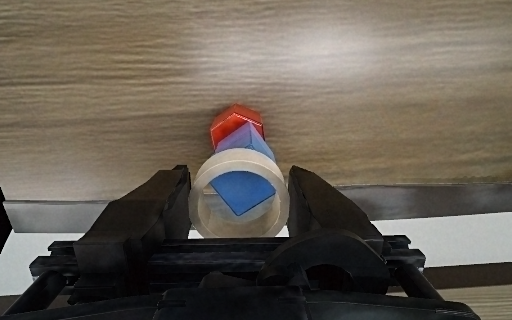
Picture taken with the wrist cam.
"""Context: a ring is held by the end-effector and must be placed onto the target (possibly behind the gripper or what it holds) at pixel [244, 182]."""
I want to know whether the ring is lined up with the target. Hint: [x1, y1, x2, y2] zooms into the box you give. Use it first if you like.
[180, 90, 350, 260]
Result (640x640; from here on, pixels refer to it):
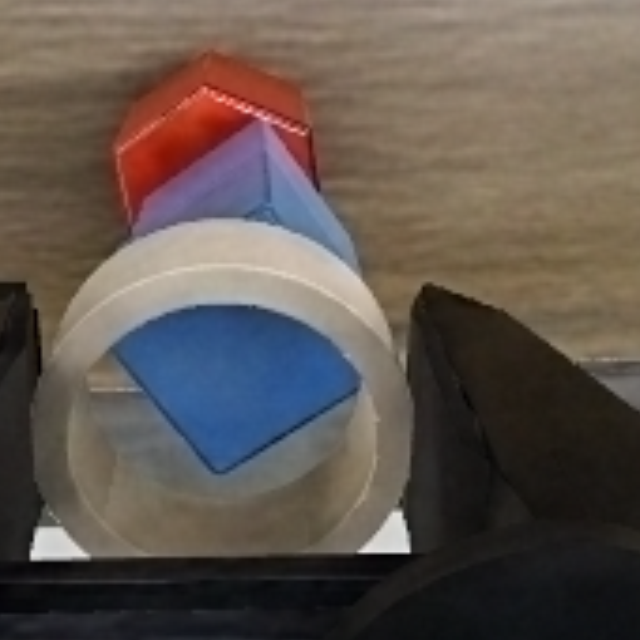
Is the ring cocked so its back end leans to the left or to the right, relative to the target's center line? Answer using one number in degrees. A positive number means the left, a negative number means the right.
-0.7
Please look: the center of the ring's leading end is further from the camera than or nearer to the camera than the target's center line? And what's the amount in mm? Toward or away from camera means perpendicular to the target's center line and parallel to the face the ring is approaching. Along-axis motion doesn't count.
2.6 mm nearer
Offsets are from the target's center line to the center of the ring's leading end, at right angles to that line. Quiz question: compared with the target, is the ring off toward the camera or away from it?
Toward it
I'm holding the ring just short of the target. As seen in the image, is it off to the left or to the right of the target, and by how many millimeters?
To the left, 1.9 mm
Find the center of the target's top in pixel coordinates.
(241, 349)
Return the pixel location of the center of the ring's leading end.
(225, 379)
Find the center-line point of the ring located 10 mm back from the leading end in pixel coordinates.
(224, 421)
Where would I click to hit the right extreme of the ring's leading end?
(394, 382)
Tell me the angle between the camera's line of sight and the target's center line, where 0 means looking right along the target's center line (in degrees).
24.9
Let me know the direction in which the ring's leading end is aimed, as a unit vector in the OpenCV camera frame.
[-0.05, -0.35, 0.93]
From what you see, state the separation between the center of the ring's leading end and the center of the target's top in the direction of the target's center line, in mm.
14.1
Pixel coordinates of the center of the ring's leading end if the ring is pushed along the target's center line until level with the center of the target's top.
(227, 331)
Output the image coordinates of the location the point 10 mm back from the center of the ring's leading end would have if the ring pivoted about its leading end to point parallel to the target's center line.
(223, 420)
